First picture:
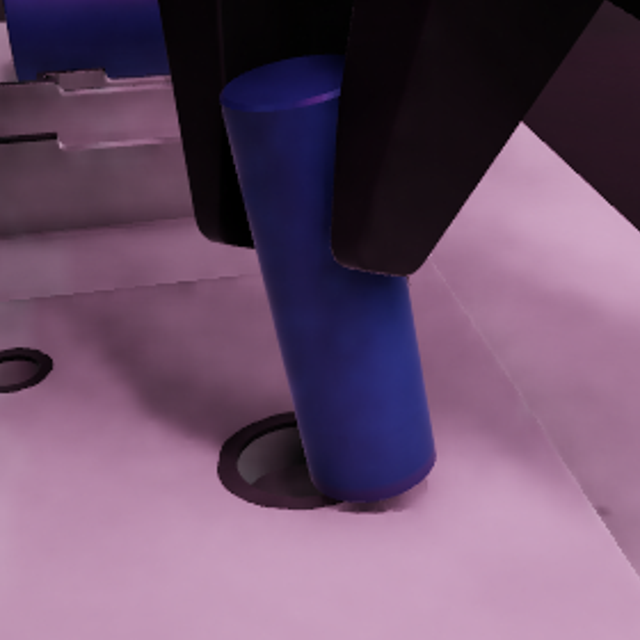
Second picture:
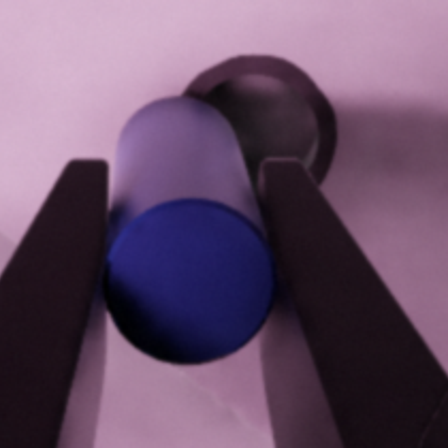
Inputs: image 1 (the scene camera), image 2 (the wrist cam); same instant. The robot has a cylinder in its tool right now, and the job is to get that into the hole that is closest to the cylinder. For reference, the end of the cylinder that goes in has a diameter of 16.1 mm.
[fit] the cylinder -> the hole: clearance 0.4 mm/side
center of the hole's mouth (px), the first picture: (302, 457)
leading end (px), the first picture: (373, 465)
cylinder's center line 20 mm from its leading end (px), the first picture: (345, 327)
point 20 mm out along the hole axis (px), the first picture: (295, 320)
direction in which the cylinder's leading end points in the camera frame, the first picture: [0.16, 0.83, 0.53]
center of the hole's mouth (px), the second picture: (253, 137)
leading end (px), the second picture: (177, 156)
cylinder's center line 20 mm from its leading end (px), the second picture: (181, 196)
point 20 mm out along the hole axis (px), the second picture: (247, 192)
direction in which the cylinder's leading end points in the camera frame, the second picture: [-0.10, -0.15, 0.98]
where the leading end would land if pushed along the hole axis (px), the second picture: (178, 151)
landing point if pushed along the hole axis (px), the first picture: (373, 475)

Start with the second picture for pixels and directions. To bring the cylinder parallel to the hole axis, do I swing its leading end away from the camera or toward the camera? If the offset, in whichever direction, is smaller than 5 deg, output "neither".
toward

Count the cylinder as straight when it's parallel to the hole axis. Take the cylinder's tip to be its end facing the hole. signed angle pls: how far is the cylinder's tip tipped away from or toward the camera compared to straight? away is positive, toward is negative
+7°

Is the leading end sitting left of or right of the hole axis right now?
left

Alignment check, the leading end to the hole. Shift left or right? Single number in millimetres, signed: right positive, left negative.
9.3

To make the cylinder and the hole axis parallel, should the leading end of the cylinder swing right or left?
right

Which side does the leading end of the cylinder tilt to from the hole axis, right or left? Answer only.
left

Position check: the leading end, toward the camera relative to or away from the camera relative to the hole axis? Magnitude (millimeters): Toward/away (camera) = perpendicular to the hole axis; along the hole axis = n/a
4.0 mm away

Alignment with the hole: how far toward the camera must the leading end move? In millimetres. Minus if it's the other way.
4.0

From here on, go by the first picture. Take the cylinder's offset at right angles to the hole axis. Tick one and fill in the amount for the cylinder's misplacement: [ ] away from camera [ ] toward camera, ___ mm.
Toward camera, 4.6 mm
